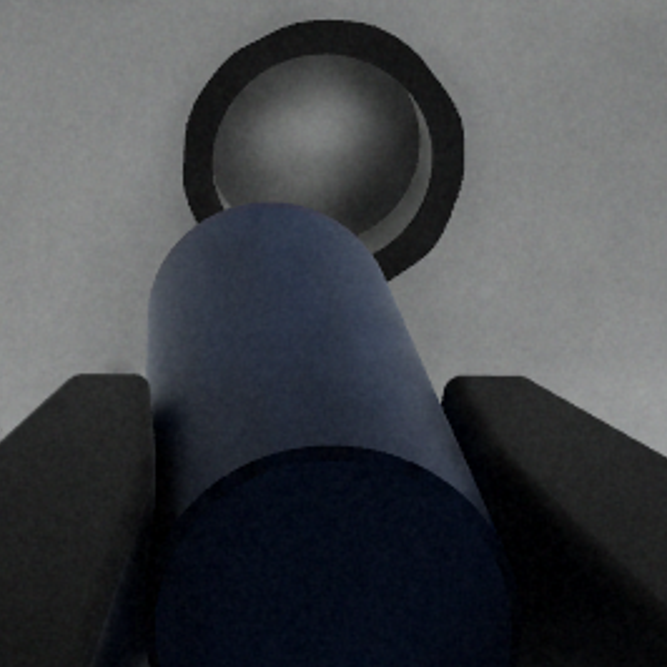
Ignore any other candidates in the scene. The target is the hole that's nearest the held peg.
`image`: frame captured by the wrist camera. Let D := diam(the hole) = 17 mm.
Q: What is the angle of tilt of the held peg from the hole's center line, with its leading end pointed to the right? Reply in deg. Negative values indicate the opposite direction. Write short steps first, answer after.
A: Leading end at (269, 319)
30 mm back along its center line: (299, 469)
If it were straight, that would be at (307, 478)
The difference has a component of 7.7 px to the left
At about 19.51 px/mm, that's 7.7 / 19.51 = 0.4 mm
Its tail end leans asin(0.4 / 30) = 1° that way, so its leading end points to the right
Answer: 1

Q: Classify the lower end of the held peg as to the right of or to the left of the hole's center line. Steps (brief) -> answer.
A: Leading end at (269, 319), hole at (322, 162)
Gap along the axis ≈ 27.2 mm
Pushed straight in, it lands at (246, 225)
Its miss has a component of 74.9 px to the left
Scale that way ≈ 12.88 px/mm
Offset = 74.9 / 12.88 = 5.8 mm
Answer: Left

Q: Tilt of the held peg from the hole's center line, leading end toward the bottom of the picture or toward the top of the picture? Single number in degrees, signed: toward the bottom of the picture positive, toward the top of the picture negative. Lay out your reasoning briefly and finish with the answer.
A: Leading end at (269, 319)
30 mm back along its center line: (299, 469)
If it were straight, that would be at (307, 478)
The difference has a component of 8.2 px toward the top of the picture
At about 18.49 px/mm, that's 8.2 / 18.49 = 0.4 mm
Its tail end leans asin(0.4 / 30) = 1° that way, so its leading end points toward the bottom of the picture
Answer: 1

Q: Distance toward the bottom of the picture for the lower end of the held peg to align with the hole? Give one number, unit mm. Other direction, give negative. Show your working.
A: Leading end at (269, 319), hole at (322, 162)
Gap along the axis ≈ 27.2 mm
Pushed straight in, it lands at (246, 225)
Its miss has a component of 63.7 px toward the bottom of the picture
Scale that way ≈ 12.51 px/mm
Offset = 63.7 / 12.51 = 5.1 mm
Answer: -5.1

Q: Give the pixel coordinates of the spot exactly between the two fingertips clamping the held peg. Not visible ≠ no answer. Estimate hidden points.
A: (265, 470)

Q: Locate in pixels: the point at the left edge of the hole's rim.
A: (211, 161)

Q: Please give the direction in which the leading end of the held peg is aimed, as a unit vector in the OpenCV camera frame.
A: [0.08, -0.16, 0.98]

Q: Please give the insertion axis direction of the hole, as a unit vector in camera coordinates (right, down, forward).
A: [0.06, -0.17, 0.98]

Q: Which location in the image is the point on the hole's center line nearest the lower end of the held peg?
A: (360, 245)
